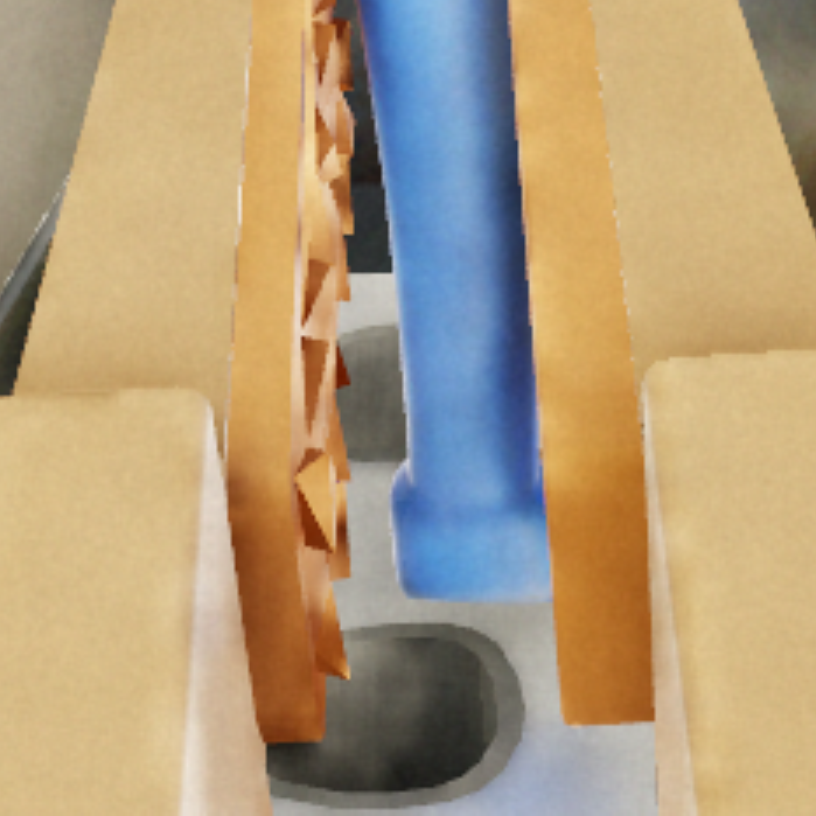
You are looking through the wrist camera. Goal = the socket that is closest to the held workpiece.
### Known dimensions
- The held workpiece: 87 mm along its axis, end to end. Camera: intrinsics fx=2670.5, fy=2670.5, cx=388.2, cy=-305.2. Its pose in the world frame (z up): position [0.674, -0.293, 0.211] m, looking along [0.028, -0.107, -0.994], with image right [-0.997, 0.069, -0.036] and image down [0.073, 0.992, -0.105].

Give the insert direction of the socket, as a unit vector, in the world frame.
[0.00, 0.83, -0.56]

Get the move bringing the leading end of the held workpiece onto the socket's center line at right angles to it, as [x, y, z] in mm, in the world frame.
[6.1, 1.3, 2.0]

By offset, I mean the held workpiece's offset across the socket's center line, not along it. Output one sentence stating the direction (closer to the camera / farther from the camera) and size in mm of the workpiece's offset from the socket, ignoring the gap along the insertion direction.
The workpiece is 2.0 mm farther from the camera.

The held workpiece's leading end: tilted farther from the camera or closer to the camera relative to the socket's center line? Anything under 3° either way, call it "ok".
Farther

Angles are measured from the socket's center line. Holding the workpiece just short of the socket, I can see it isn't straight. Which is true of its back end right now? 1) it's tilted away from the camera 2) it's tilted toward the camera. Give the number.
2
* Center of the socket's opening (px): [369, 712]
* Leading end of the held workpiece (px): [483, 598]
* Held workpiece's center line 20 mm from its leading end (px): [455, 310]
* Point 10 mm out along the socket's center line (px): [352, 565]
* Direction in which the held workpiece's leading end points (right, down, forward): [0.08, 0.84, 0.54]
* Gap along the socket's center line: 4.8 mm
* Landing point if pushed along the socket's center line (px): [489, 667]
